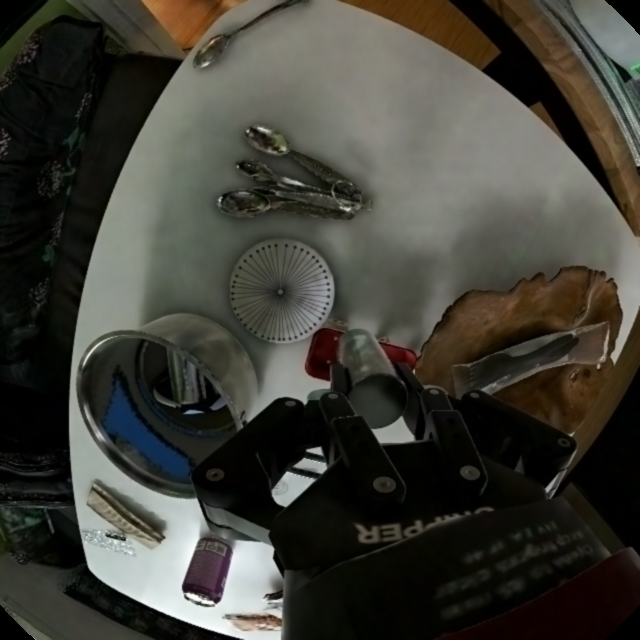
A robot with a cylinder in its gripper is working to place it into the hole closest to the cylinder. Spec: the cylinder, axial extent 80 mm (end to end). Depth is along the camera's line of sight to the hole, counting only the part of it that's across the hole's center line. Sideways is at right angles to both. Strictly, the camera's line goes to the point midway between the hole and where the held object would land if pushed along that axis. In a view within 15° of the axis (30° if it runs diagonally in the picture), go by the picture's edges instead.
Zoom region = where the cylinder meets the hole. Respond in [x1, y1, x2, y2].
[270, 230, 500, 460]
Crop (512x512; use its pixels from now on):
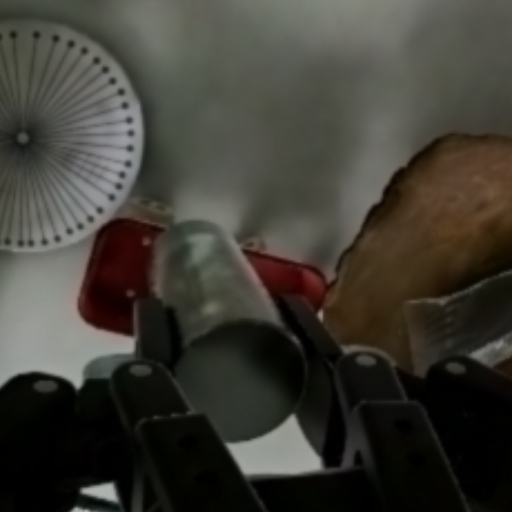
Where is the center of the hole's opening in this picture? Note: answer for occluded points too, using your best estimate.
(205, 299)
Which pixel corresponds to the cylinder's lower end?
(193, 265)
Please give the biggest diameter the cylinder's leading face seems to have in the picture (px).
96 px
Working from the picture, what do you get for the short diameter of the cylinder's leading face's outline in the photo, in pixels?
89 px
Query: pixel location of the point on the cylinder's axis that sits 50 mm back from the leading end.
(217, 328)
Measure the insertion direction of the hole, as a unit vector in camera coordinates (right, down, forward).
[0.00, -0.24, 0.97]
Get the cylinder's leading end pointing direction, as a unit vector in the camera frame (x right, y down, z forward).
[-0.01, -0.24, 0.97]
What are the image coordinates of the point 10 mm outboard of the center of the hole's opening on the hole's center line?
(208, 309)
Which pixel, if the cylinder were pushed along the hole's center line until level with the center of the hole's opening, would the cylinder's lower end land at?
(182, 233)
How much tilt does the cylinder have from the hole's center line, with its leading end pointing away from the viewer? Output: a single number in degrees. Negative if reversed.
0.1
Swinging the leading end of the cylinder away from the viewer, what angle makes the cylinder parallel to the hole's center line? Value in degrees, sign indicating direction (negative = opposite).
-0.1
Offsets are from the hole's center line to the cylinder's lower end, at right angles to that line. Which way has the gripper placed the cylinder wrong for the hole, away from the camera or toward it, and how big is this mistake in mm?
Toward the camera, 29.6 mm.
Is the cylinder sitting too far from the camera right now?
No
